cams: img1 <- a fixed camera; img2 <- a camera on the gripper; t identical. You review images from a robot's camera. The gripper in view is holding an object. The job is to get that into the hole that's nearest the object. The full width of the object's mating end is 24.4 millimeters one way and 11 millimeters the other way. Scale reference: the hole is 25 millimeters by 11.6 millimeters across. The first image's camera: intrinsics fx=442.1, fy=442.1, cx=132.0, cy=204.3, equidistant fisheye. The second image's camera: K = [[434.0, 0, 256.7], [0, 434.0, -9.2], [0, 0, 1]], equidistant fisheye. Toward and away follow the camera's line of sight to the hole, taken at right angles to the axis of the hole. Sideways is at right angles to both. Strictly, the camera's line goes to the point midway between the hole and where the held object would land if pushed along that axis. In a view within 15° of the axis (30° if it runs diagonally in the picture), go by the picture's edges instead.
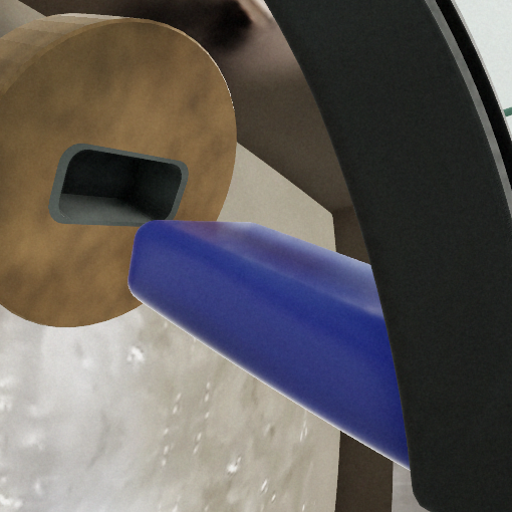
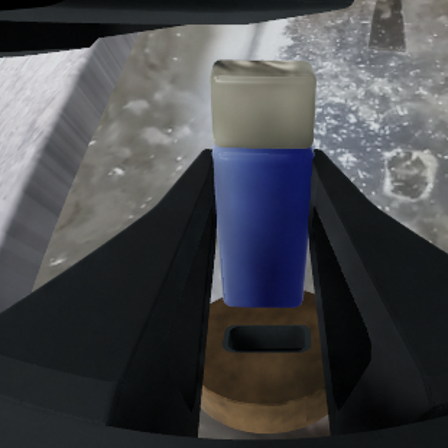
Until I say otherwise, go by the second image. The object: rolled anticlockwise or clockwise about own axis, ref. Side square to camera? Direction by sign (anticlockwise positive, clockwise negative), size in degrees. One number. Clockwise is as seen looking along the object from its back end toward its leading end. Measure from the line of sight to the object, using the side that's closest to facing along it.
0
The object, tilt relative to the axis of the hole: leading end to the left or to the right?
Left
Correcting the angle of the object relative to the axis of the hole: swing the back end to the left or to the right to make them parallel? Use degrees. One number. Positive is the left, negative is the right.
4
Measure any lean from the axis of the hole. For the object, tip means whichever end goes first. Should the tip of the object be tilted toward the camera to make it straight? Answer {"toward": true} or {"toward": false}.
{"toward": true}
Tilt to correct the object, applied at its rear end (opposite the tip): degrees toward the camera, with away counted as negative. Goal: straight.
-9°
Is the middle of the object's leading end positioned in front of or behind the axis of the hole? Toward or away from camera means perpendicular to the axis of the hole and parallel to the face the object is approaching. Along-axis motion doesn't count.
Behind
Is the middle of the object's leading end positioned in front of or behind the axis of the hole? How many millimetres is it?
3.1 mm behind
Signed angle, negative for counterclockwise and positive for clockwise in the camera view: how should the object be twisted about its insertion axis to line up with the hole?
3°
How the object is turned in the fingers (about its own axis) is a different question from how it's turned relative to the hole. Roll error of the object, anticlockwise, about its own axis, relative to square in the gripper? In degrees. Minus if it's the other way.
-2
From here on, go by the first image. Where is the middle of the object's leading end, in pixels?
[190, 252]
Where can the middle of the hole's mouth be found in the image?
[125, 190]
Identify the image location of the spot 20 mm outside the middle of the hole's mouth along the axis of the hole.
[209, 242]
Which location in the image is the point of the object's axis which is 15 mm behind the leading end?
[270, 291]
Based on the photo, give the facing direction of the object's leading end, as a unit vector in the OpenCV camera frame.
[-0.56, -0.24, 0.80]
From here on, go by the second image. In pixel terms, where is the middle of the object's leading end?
[262, 298]
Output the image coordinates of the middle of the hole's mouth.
[266, 338]
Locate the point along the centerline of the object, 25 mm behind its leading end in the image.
[264, 245]
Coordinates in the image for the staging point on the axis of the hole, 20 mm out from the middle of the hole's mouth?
[262, 298]
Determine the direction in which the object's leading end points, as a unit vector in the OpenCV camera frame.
[-0.01, 0.98, 0.20]
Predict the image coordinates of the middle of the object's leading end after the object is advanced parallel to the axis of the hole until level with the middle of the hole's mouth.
[266, 332]
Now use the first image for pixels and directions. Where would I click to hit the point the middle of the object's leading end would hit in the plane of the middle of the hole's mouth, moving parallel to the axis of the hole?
[122, 206]
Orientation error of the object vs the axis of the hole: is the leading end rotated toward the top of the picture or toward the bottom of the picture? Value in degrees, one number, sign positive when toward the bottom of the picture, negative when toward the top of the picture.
6
